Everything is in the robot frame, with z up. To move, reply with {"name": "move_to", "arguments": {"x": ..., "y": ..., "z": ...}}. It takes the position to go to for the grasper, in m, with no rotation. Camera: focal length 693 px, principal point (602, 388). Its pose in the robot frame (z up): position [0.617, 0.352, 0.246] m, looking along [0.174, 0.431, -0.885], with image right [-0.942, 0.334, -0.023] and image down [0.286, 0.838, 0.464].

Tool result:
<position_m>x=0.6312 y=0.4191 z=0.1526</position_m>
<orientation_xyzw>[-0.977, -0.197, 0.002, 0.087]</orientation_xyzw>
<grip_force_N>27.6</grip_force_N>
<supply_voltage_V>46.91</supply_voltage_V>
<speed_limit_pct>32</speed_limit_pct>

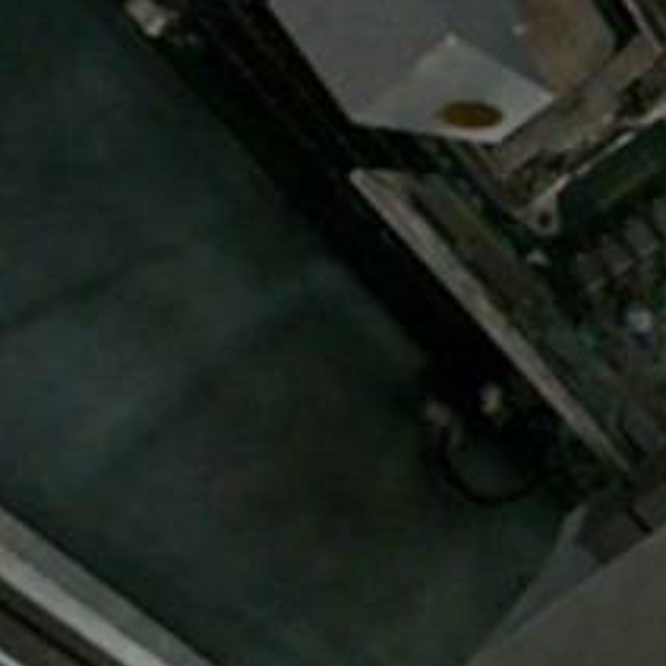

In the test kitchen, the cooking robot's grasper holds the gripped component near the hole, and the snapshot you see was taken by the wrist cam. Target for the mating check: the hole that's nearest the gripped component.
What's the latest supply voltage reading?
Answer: 46.91 V
